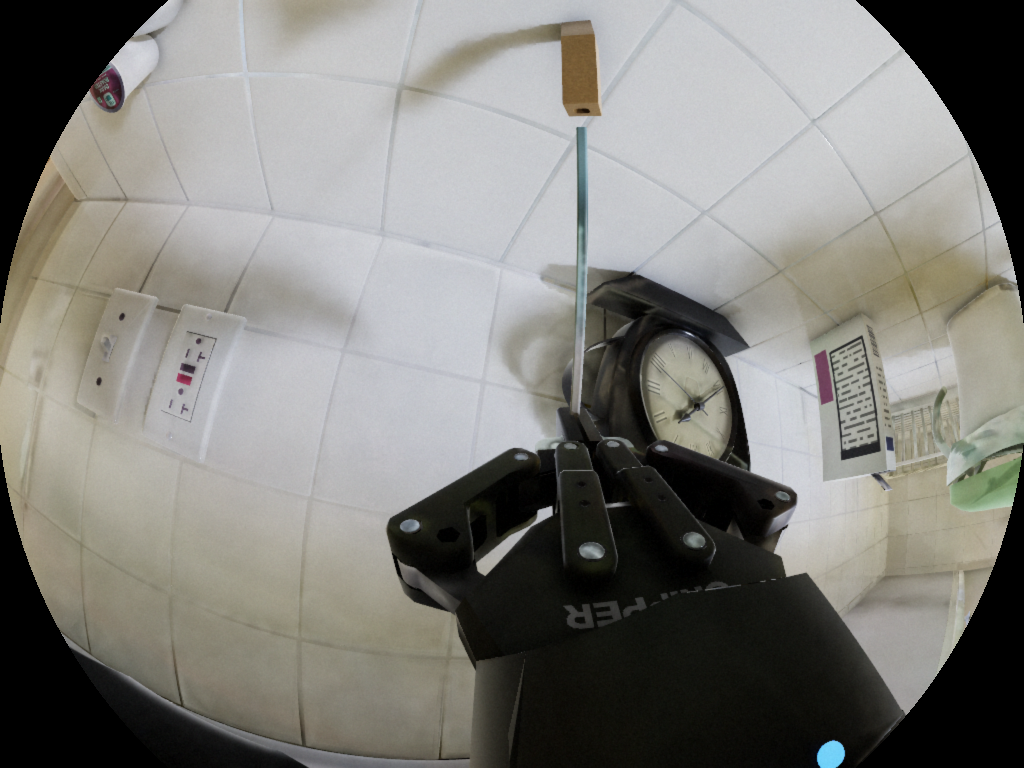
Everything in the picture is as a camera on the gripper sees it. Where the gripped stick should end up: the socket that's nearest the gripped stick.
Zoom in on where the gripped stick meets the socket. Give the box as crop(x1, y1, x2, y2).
crop(530, 70, 650, 190)
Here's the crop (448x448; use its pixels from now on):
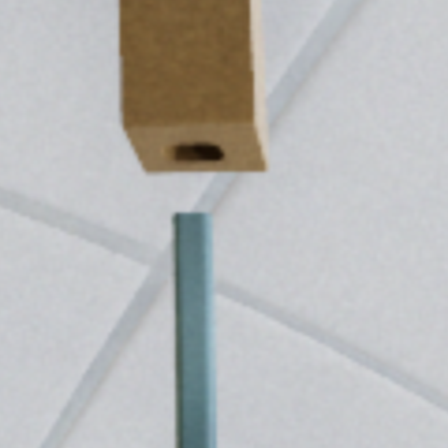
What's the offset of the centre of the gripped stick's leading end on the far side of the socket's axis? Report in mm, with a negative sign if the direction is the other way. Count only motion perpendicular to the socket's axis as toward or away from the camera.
-1.9
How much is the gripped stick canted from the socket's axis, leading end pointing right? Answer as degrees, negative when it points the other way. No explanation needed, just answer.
-1
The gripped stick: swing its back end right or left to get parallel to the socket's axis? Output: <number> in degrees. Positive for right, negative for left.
-1
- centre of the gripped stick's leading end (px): (192, 216)
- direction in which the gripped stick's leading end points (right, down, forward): [0.00, -0.94, -0.33]
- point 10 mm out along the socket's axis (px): (194, 227)
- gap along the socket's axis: 9.4 mm
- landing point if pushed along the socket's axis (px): (191, 146)
